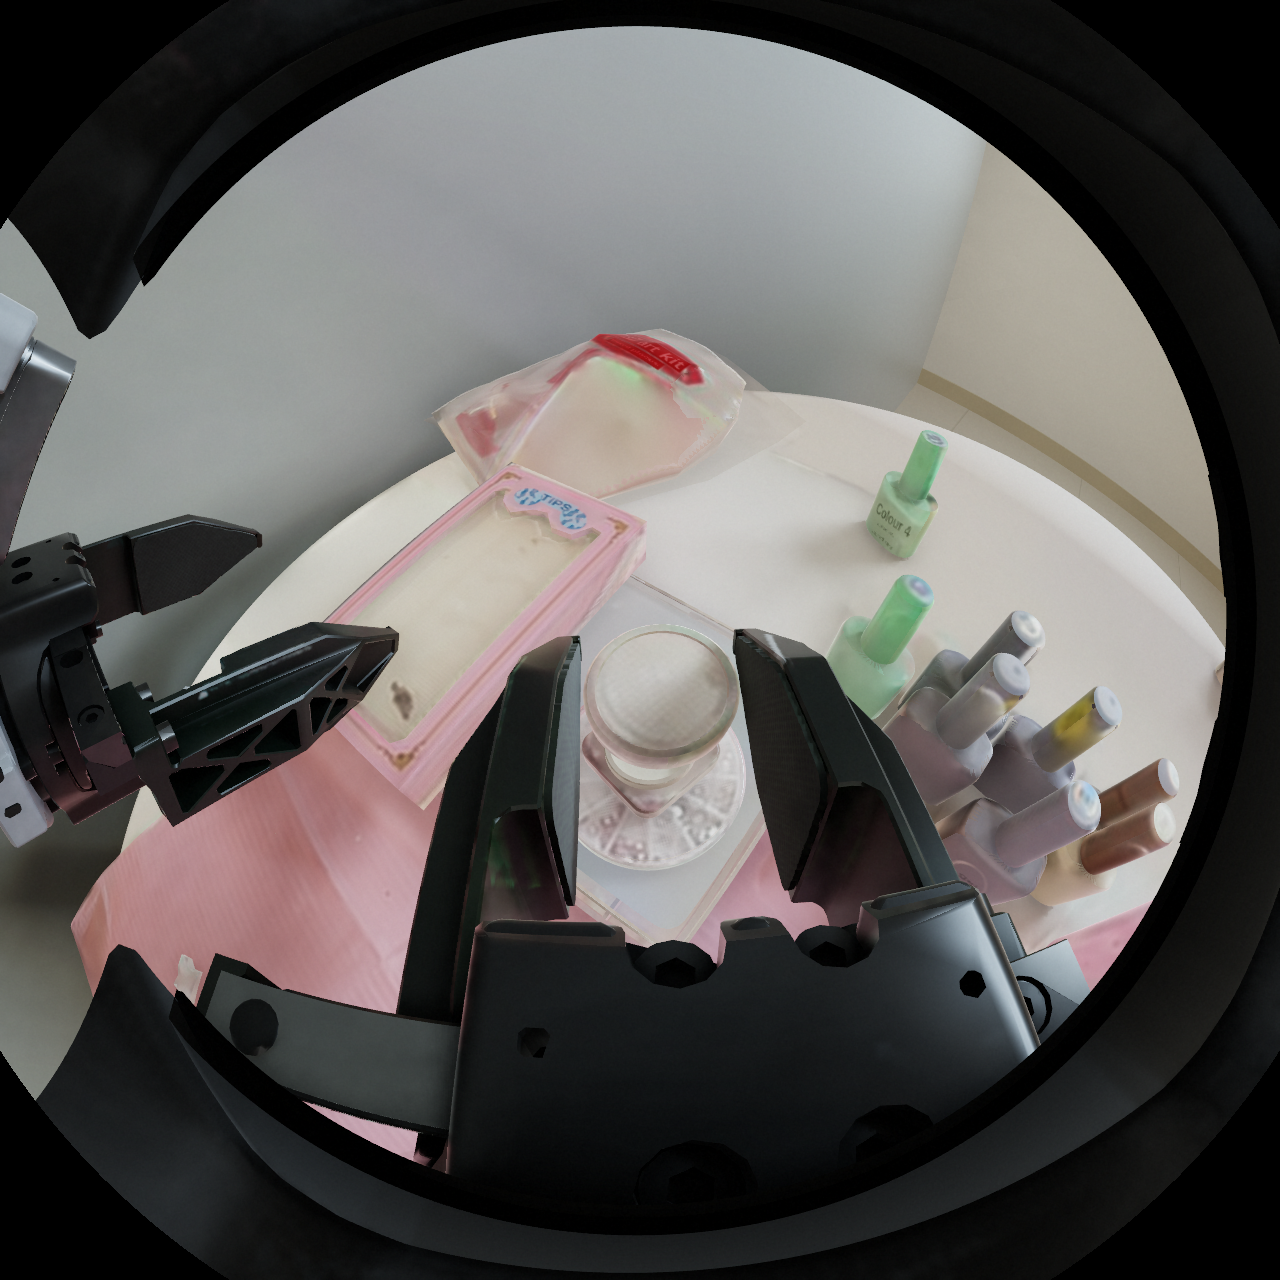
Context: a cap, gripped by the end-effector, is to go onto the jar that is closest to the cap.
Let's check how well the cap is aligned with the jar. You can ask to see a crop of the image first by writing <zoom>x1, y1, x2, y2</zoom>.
<zoom>540, 600, 840, 900</zoom>
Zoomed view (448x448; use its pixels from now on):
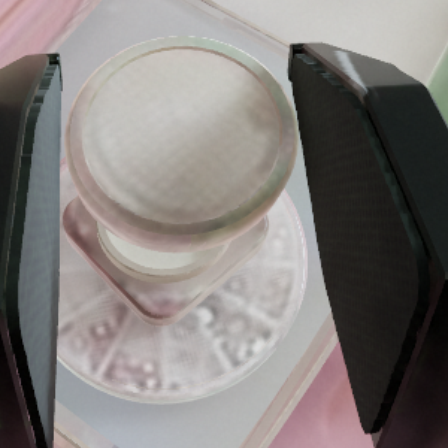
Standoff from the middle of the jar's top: 36 mm

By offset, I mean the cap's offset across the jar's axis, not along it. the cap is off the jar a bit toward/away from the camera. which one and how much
toward, 6 mm
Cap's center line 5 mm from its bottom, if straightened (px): (182, 132)
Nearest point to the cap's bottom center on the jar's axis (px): (173, 112)
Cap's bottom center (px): (180, 149)

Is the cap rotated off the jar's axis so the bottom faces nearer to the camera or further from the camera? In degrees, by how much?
Further, 5°

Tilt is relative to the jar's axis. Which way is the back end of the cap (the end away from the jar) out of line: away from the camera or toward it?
Toward it
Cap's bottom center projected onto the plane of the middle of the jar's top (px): (171, 242)
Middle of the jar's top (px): (166, 211)
